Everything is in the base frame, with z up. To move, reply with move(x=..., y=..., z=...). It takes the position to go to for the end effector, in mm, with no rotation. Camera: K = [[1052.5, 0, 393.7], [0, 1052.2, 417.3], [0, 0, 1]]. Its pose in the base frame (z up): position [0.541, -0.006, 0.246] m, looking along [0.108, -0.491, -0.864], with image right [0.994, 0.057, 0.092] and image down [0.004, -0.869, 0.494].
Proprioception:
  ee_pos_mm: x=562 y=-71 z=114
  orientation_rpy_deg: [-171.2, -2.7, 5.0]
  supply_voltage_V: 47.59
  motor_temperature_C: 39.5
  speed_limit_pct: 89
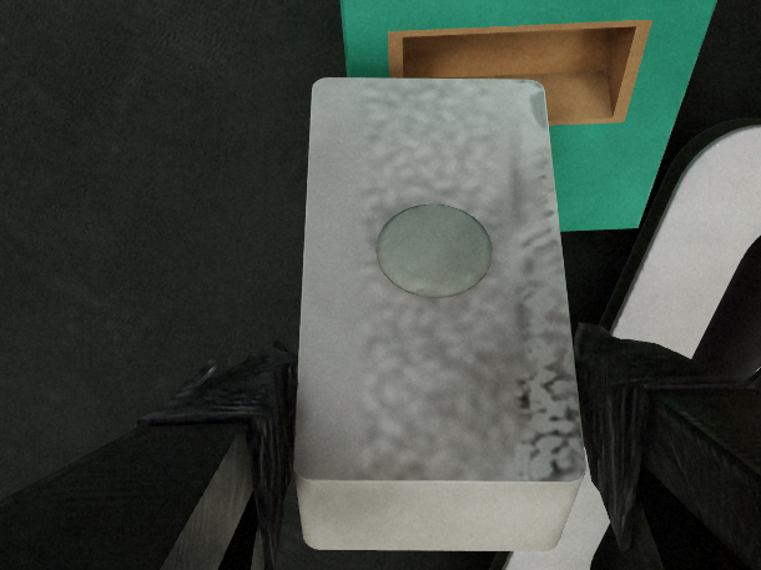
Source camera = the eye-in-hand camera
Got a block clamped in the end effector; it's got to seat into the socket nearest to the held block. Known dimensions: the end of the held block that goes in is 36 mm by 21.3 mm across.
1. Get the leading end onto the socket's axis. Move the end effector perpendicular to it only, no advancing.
move(x=577, y=-69, z=115)

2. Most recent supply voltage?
47.59 V
